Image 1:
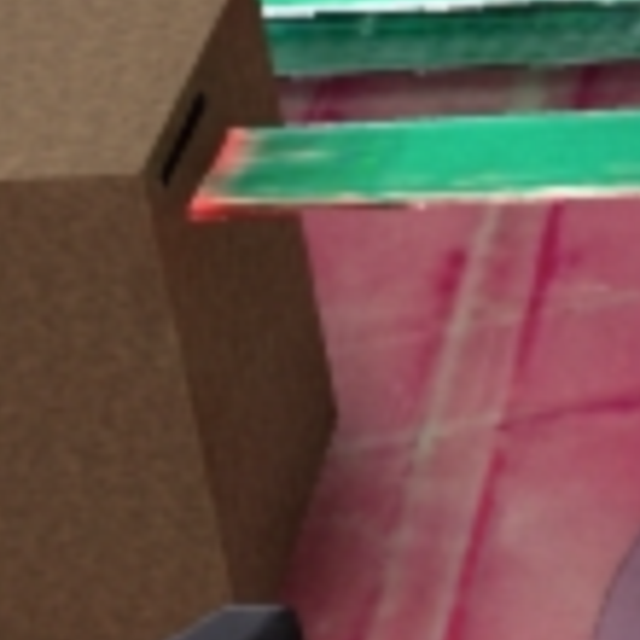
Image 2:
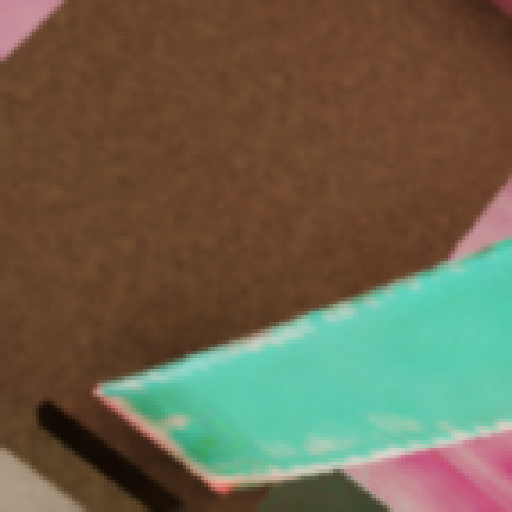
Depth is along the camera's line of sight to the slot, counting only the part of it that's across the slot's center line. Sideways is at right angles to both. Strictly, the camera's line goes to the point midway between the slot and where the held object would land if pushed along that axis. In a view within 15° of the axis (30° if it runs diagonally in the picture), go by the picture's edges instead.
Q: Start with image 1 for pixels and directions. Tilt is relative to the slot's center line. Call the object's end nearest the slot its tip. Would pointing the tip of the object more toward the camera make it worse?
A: No
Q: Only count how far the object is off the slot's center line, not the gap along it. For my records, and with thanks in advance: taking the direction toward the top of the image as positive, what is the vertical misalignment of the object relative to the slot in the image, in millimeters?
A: -3.9 mm
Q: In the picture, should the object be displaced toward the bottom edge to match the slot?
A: No
